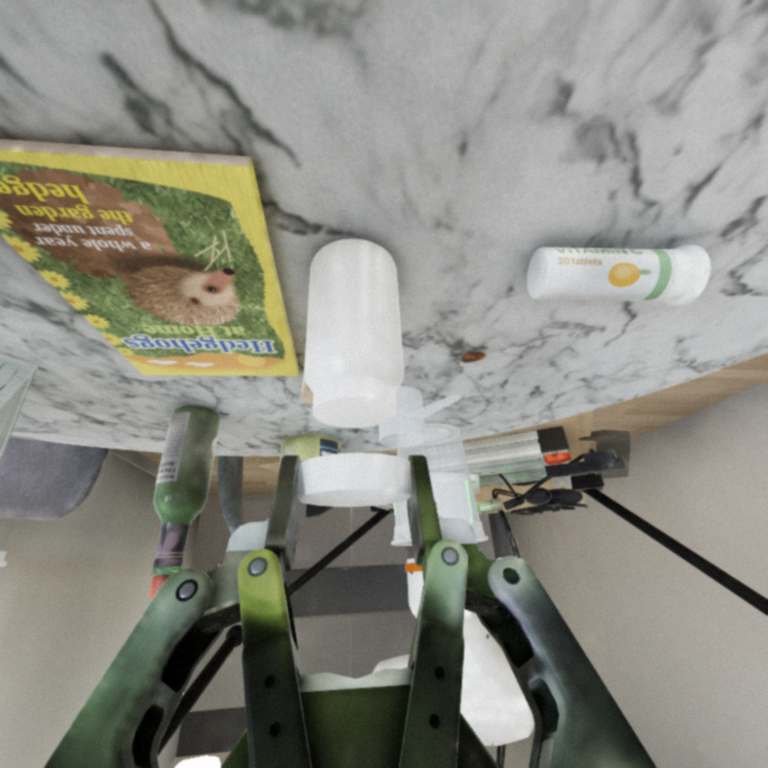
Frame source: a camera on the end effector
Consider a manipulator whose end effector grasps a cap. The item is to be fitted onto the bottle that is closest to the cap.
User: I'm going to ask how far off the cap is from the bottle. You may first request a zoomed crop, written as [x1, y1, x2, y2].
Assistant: [220, 340, 450, 570]
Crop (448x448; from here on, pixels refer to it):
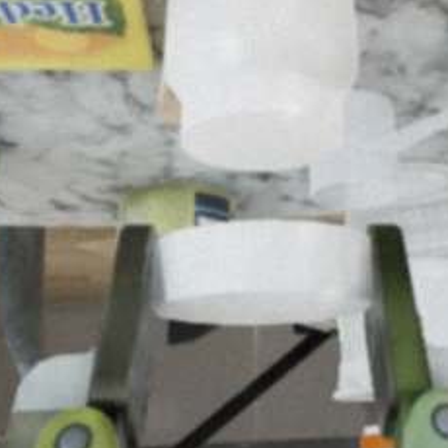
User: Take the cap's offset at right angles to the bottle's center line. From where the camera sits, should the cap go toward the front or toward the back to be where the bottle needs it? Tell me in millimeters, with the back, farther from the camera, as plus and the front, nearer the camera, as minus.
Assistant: +16.6 mm
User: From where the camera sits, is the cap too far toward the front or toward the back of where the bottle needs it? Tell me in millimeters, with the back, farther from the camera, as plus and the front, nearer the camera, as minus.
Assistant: -16.6 mm
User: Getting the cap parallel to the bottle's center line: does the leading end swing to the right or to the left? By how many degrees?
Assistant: 0°
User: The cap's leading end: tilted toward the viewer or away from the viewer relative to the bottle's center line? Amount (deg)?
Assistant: 1° toward
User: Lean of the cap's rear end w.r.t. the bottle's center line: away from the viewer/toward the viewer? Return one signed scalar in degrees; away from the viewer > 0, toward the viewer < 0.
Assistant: 1
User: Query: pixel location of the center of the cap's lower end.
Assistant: [264, 247]
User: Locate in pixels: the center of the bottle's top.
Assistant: [262, 144]
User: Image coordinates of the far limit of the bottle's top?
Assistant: [263, 171]
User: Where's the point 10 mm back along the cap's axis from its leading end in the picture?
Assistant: [264, 295]
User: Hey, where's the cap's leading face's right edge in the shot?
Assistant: [373, 245]
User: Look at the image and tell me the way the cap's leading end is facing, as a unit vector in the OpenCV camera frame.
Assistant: [-0.03, -0.91, 0.42]
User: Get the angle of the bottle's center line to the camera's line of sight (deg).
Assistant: 68
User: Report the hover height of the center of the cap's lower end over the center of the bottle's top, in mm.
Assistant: 30.5
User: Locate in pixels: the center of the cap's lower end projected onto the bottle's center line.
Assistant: [263, 265]
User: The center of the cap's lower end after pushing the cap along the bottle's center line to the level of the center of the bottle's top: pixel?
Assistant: [263, 117]
